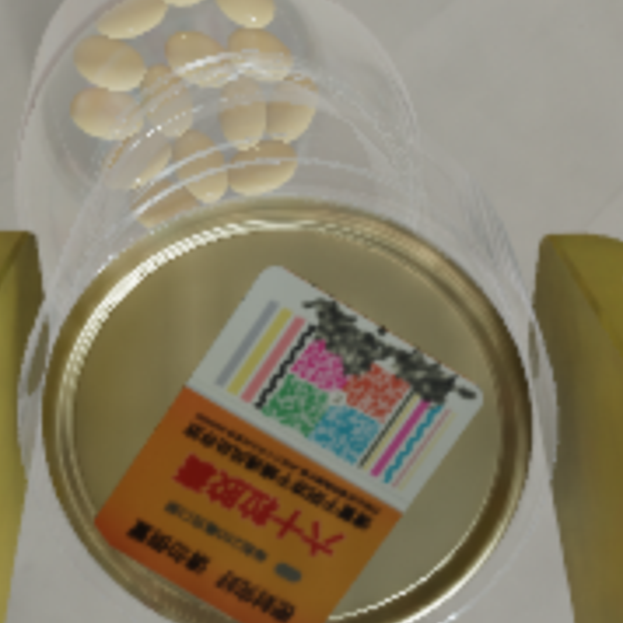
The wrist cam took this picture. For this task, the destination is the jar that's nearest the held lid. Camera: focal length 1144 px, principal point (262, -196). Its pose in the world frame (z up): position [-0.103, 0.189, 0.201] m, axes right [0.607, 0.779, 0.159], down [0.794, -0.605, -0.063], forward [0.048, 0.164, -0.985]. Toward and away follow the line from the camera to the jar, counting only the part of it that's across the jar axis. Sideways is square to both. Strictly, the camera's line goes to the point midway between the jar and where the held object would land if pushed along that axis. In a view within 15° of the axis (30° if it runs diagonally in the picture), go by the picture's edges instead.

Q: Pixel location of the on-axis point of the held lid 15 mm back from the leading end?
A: (285, 433)

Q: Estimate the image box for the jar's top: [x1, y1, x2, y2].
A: [88, 82, 438, 445]

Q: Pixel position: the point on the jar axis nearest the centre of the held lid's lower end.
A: (292, 310)

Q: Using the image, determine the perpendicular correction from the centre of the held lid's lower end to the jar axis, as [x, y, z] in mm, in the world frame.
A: [0.1, 0.3, 0.0]

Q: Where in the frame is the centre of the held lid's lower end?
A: (288, 312)

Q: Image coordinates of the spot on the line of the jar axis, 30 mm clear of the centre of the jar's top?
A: (340, 407)

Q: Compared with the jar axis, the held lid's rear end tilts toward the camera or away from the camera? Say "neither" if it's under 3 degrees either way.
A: Away

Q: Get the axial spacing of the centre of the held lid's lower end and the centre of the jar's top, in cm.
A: 1.23 cm

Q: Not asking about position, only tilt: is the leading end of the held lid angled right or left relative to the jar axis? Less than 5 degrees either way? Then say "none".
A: Right

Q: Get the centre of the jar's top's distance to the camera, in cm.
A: 11.6 cm

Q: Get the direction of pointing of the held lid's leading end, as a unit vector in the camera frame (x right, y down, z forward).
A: [0.04, -0.13, 0.99]

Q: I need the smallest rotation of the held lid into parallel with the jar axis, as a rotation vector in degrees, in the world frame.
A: [-16, -2, 0]

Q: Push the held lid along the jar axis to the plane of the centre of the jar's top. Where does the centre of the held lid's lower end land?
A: (264, 263)

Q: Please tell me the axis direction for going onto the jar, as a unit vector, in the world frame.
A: [0.00, 0.00, -1.00]

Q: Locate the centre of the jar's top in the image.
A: (267, 261)
